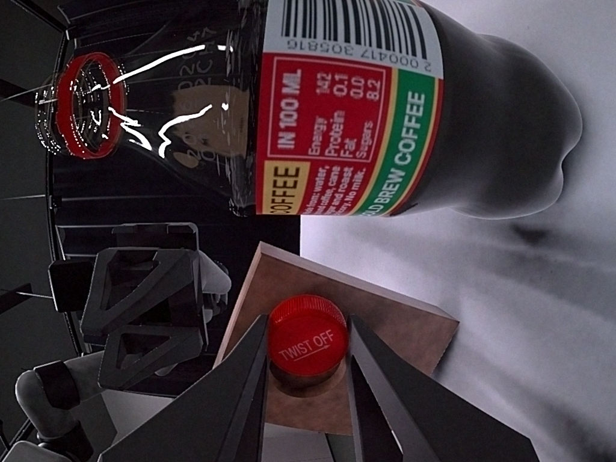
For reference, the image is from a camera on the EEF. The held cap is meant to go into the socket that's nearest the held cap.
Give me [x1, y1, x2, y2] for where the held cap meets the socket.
[180, 180, 460, 460]
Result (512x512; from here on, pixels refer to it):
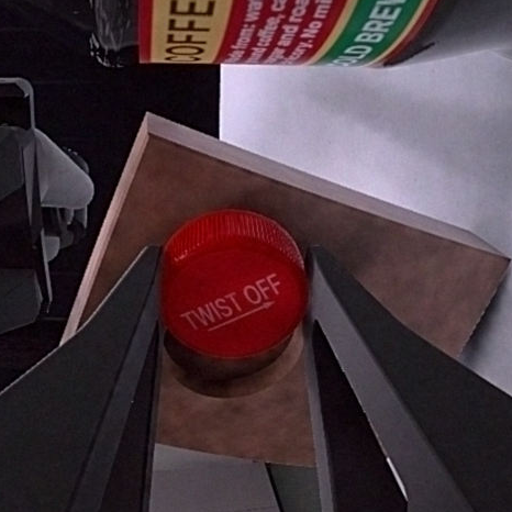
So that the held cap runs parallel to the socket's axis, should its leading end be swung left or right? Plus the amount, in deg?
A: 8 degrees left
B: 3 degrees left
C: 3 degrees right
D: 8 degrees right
A
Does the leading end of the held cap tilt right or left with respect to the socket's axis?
Right
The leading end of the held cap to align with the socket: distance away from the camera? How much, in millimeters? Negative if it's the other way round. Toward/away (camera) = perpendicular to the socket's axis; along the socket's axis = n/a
22.9
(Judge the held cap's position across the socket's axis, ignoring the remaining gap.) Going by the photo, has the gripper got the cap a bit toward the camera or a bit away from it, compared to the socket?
A bit toward the camera, 22.9 mm.
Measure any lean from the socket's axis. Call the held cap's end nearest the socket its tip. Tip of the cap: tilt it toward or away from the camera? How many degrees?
Away, 2°
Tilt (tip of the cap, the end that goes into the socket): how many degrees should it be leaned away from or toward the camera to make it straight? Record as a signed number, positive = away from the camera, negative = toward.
2°
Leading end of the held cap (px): (231, 272)
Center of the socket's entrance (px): (234, 346)
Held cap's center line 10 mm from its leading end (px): (232, 298)
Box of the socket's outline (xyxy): [163, 285, 304, 398]
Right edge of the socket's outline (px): (303, 324)
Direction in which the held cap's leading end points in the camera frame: [-0.04, -0.21, 0.98]
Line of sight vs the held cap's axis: 32 degrees
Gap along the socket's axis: 4.7 mm
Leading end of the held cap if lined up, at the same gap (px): (238, 357)
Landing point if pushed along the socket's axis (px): (227, 262)
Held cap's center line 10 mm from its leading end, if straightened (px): (239, 295)
